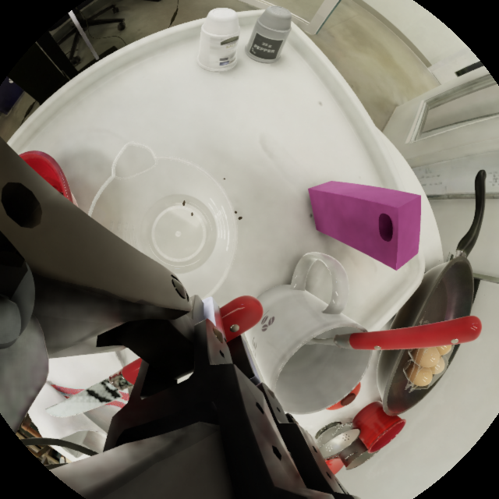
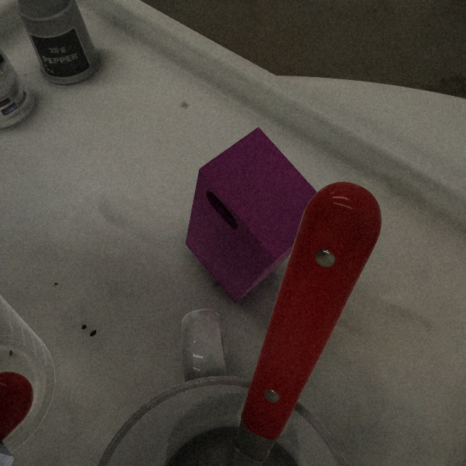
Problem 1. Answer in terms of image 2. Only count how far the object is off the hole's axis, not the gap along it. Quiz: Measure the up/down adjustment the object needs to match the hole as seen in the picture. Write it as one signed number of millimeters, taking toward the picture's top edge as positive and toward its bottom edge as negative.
+5.5 mm
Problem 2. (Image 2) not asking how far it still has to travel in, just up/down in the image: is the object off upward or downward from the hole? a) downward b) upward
a
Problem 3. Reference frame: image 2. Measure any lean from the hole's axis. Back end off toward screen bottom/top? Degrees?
Toward screen bottom, 8°
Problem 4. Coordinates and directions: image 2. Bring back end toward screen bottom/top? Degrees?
Toward screen top, 8°
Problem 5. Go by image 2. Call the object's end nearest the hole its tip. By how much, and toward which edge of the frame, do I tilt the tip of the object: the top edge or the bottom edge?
8° toward the bottom edge
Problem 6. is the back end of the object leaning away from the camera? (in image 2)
no
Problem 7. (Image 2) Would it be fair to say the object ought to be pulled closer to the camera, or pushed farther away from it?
pushed
